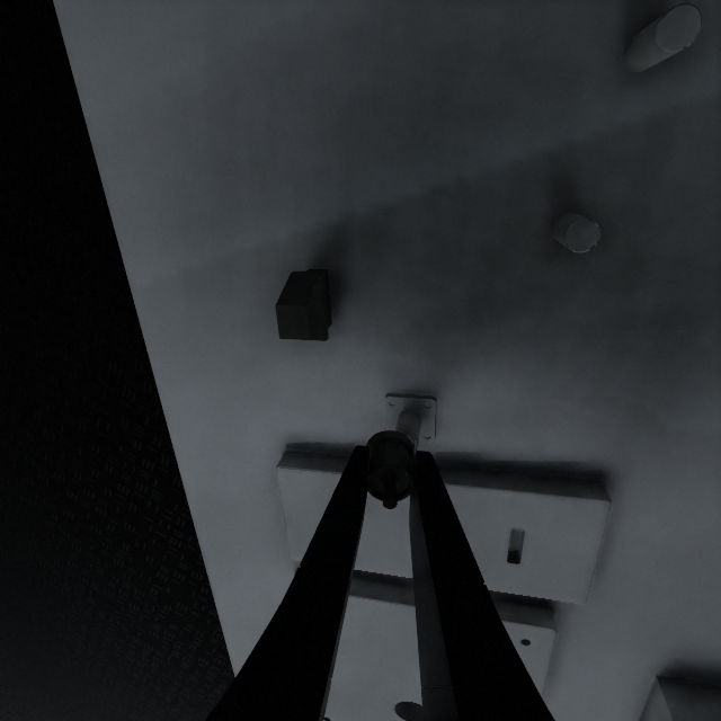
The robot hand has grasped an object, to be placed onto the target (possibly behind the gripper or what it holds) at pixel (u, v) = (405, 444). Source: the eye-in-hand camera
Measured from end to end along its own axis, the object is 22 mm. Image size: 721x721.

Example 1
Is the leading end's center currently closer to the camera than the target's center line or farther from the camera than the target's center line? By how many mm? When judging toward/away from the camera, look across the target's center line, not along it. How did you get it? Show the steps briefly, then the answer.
Leading end at [389, 449], target at [405, 444]
Gap along the axis ≈ 7.3 mm
Pushed straight on, it lands at [393, 435]
Its miss has a component of 5.7 px closer to the camera
Scale that way ≈ 2.61 px/mm
Offset = 5.7 / 2.61 = 2.2 mm
So: closer, 2.2 mm
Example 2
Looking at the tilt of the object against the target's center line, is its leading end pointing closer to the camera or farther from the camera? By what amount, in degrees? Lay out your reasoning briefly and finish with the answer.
If it were straight, the object would be seen about 37° from end-on
It's seen about 38° from end-on
Its rear end leans 38 - 37 = 1° farther from the camera, so its leading end points closer to the camera
So: closer, 1°
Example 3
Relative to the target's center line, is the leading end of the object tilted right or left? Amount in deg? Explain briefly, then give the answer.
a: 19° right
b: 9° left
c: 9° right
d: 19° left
Leading end at [389, 449]
20 mm back along its center line: [390, 498]
If it were straight, that would be at [378, 494]
The difference has a component of 12.3 px right
At about 3.89 px/mm, that's 12.3 / 3.89 = 3.2 mm
Its rear end leans asin(3.2 / 20) = 9° that way, so its leading end points left
So: b
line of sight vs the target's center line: 36°
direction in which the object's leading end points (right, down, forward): [0.06, -0.44, 0.89]
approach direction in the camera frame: [0.21, -0.40, 0.89]
